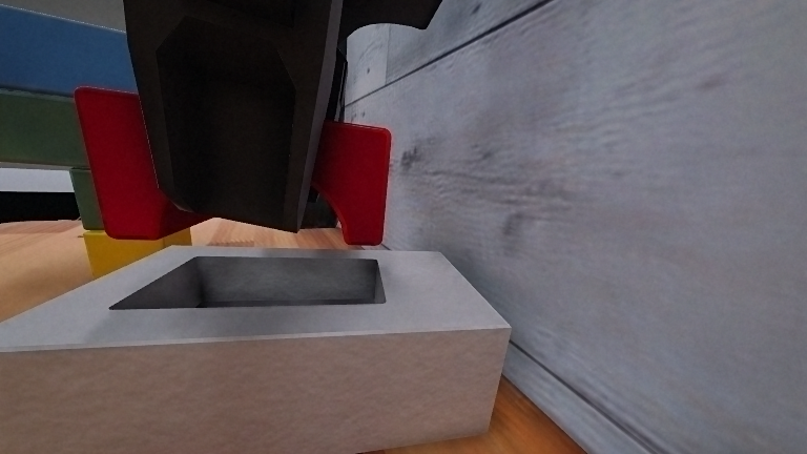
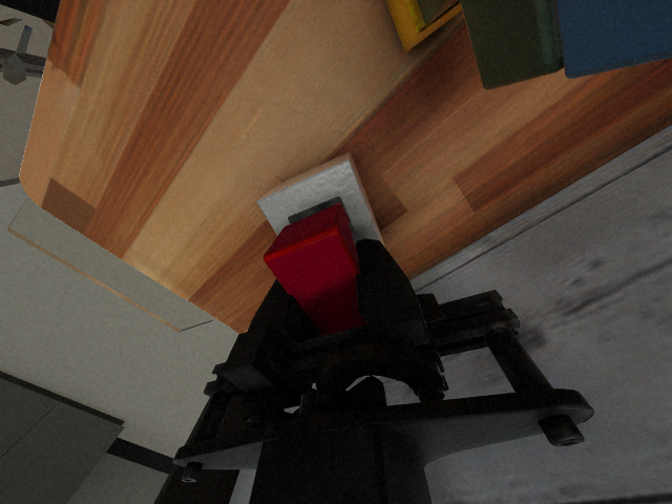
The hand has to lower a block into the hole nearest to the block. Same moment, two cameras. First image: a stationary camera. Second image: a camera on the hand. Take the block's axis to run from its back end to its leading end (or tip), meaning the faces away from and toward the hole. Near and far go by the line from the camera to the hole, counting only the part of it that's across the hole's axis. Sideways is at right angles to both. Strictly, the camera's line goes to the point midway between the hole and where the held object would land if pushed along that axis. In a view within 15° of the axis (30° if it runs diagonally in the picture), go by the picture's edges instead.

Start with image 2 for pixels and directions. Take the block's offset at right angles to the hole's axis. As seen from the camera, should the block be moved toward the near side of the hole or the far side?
far
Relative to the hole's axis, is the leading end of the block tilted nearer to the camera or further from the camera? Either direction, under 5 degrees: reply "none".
none
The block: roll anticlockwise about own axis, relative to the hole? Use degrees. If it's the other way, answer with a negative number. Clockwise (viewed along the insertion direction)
1
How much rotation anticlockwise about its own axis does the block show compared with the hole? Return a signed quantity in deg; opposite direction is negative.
1
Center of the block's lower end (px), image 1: [277, 228]
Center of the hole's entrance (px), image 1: [280, 277]
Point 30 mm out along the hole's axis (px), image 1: [277, 174]
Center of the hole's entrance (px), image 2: [335, 253]
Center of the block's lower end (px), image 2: [338, 263]
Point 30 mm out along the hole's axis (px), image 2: [331, 286]
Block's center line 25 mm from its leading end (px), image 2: [335, 296]
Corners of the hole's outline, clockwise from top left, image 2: [286, 217], [339, 195], [378, 284], [332, 297]
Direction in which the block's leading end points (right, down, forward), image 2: [0.06, -0.50, 0.86]
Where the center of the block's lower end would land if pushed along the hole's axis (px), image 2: [339, 250]
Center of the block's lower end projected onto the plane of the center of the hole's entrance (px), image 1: [278, 272]
